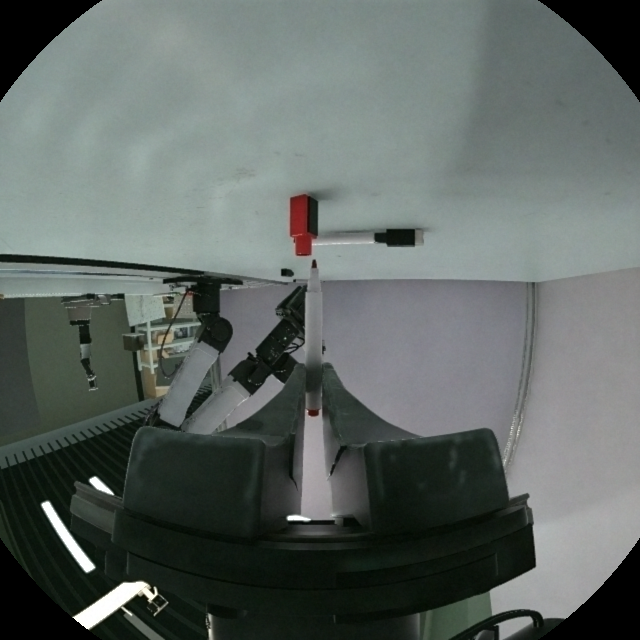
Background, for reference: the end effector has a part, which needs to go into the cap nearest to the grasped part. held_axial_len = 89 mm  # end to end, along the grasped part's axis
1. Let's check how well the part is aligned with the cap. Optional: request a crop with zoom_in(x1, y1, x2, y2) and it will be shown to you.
zoom_in(270, 220, 370, 320)
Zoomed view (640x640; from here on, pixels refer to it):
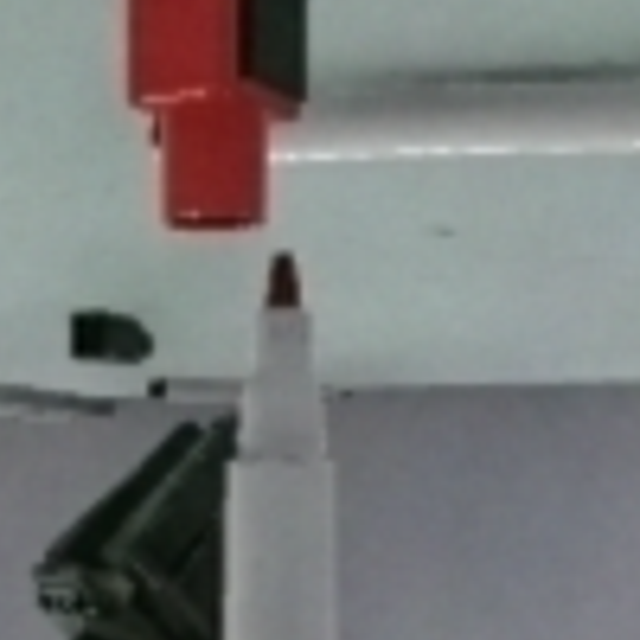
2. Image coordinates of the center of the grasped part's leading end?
[283, 251]
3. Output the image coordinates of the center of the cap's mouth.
[214, 223]
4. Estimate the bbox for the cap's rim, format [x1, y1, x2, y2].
[171, 215, 257, 231]
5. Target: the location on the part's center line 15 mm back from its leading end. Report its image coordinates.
[282, 425]
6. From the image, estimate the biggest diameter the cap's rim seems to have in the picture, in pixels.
86
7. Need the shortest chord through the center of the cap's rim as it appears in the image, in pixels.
15
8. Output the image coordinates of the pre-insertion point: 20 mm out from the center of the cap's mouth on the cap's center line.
[215, 455]
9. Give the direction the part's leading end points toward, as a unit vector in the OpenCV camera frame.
[0.01, -1.00, -0.07]
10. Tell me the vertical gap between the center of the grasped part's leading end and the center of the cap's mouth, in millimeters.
2.5
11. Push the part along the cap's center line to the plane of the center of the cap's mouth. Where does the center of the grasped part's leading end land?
[283, 223]
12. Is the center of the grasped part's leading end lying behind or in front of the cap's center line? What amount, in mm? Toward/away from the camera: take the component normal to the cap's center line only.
Can't tell exactly from this view: probably between 7.0 mm in front and 7.0 mm behind. A closer look or another angle would help.
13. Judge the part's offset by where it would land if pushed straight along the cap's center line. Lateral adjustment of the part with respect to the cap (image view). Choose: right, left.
Left
